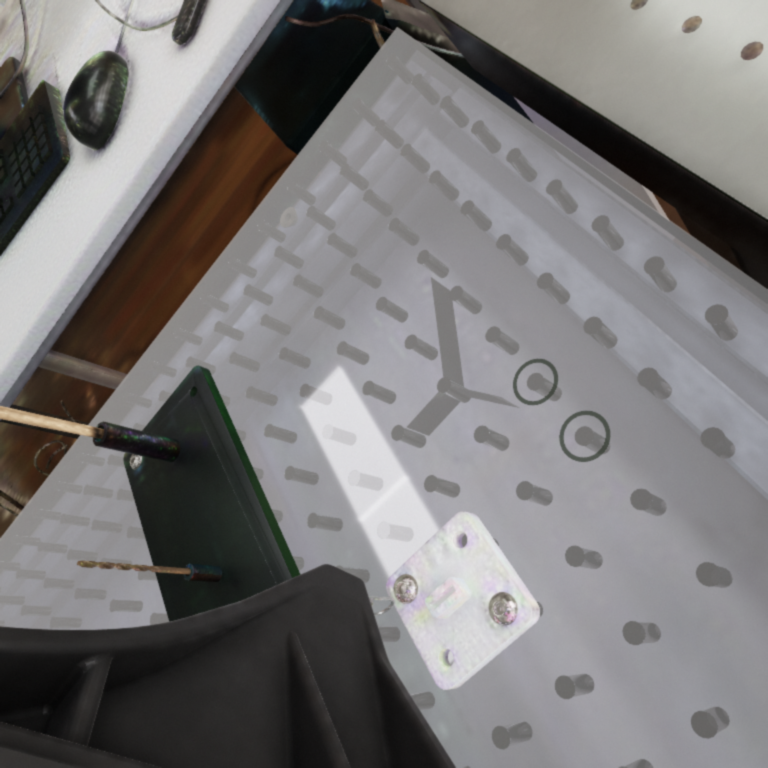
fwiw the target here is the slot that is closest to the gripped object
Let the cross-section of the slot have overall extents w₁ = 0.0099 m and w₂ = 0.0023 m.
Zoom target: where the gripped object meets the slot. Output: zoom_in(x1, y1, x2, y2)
zoom_in(340, 570, 490, 720)
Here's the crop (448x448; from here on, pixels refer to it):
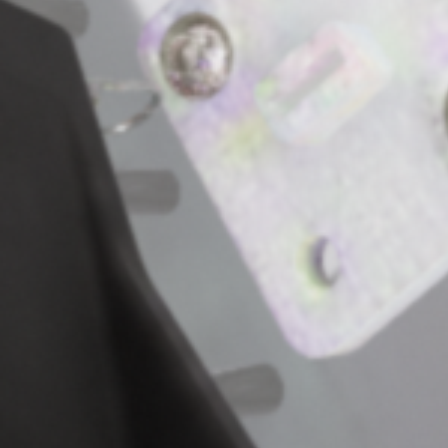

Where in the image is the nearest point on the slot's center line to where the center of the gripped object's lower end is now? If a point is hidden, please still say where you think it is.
(134, 72)

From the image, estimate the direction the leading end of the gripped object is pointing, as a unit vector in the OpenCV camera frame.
[0.68, 0.26, 0.68]

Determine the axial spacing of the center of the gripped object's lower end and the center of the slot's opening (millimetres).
28.5 mm

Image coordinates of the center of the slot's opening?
(305, 81)

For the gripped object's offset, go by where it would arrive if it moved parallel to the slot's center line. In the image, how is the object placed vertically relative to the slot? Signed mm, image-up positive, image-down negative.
-3.2 mm

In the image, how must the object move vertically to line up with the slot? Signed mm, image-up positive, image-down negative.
+3.2 mm

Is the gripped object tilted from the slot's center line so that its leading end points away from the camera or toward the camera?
Toward

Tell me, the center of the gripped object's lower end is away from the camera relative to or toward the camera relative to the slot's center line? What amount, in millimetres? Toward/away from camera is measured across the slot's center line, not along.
Toward, 2.2 mm

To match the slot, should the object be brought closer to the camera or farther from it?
Farther

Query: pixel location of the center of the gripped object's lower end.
(153, 110)

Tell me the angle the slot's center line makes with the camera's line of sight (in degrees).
33°

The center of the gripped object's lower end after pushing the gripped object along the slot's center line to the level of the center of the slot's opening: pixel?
(324, 116)

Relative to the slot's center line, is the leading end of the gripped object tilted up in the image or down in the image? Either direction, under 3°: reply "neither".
neither
